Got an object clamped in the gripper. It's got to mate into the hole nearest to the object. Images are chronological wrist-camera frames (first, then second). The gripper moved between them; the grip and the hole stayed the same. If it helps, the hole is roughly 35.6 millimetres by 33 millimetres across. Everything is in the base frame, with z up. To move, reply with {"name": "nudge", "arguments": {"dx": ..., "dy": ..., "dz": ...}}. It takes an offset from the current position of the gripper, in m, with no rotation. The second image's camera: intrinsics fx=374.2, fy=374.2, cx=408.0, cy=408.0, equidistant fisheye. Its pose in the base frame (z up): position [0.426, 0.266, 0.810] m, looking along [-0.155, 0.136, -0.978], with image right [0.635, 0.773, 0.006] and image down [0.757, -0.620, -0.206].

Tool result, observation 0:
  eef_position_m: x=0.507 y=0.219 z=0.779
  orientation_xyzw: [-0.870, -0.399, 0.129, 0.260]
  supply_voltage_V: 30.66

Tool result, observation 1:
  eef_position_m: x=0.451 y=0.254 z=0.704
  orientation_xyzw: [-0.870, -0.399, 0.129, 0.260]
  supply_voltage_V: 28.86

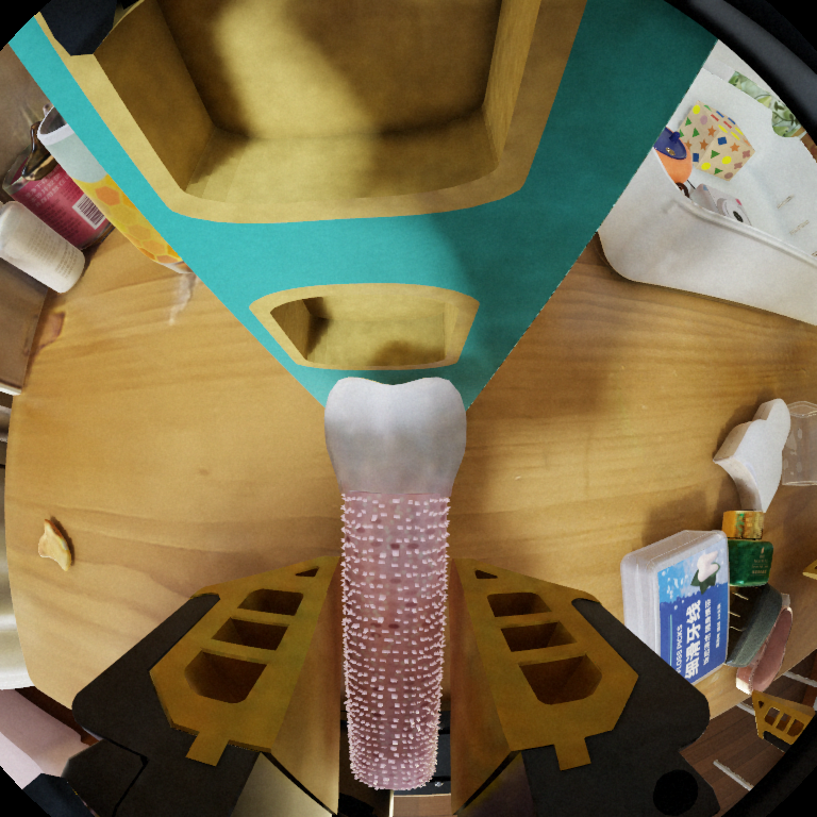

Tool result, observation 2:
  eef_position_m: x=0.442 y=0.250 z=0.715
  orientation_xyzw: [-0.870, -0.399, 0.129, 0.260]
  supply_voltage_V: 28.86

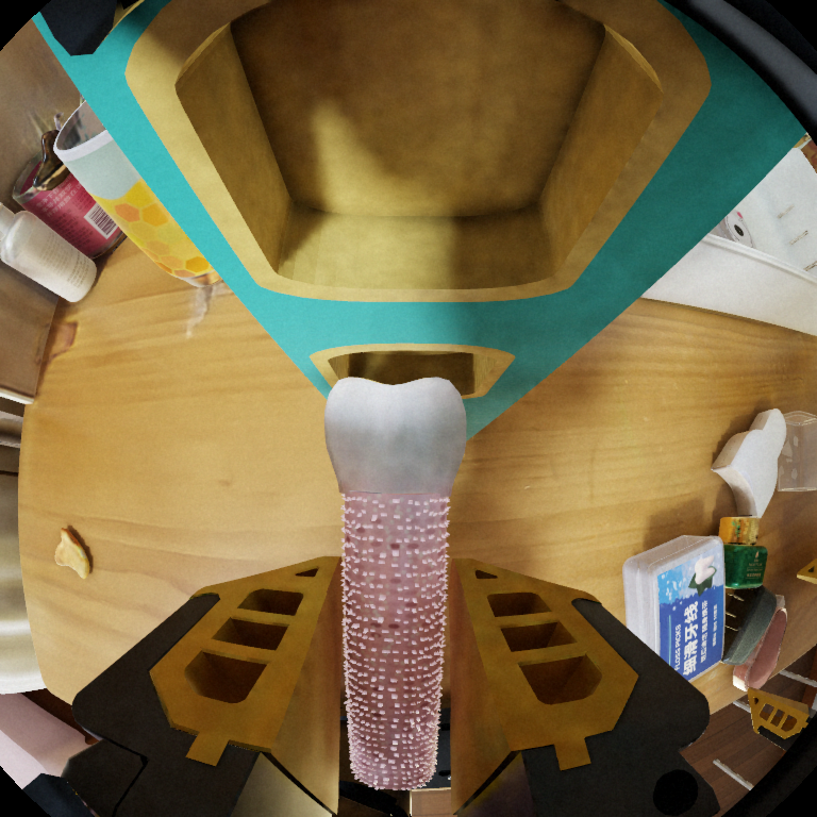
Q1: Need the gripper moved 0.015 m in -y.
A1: {"name": "nudge", "arguments": {"dx": 0.000, "dy": -0.015, "dz": 0.000}}

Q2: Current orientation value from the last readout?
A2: [-0.870, -0.399, 0.129, 0.260]
